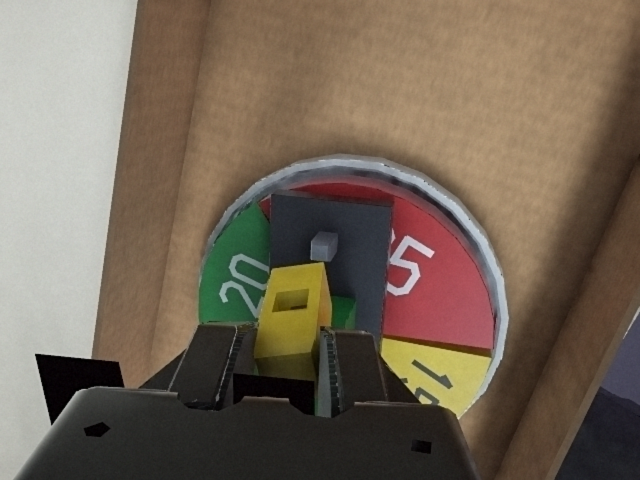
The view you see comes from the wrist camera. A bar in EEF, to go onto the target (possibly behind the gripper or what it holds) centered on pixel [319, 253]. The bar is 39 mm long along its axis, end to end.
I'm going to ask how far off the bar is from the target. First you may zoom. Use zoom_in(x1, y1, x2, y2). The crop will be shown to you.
zoom_in(220, 210, 360, 350)
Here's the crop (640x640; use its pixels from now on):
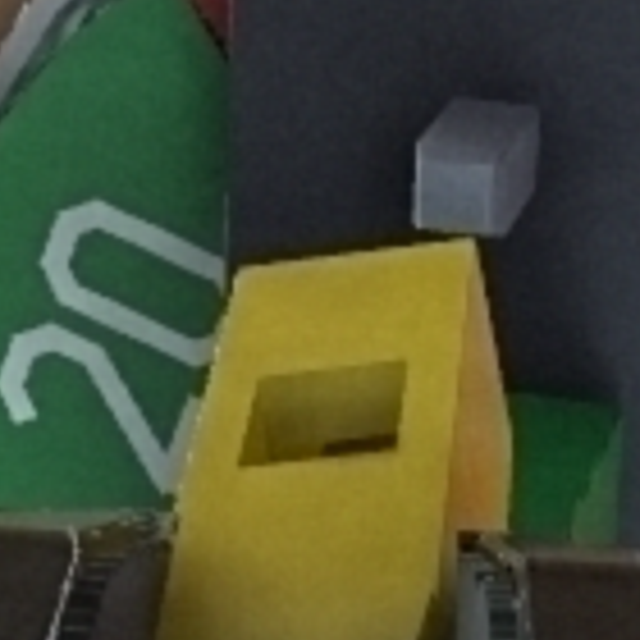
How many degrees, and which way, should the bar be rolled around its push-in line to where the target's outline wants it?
11.4° clockwise.
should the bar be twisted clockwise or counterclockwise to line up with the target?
clockwise
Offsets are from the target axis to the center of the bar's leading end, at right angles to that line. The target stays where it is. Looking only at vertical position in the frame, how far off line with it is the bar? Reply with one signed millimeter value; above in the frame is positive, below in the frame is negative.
-0.8 mm
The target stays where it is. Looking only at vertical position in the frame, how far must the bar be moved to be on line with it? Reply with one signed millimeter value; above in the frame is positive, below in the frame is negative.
+0.8 mm
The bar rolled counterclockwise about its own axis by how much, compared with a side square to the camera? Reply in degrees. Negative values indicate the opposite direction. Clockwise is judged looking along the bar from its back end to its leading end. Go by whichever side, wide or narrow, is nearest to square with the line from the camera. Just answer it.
18.3
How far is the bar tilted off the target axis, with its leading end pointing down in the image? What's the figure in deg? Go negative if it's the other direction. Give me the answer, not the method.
-7.1
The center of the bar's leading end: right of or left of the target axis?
right
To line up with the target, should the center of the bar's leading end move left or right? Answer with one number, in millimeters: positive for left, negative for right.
1.5
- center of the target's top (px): (454, 197)
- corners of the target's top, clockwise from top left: (415, 152), (498, 162), (494, 243), (411, 232)
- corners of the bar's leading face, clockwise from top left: (237, 266), (474, 235), (513, 443), (283, 471)
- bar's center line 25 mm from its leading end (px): (338, 598)
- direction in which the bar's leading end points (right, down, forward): [0.05, -0.42, 0.91]
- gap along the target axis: 26.5 mm
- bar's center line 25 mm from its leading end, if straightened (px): (250, 539)
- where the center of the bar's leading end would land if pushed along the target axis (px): (476, 211)
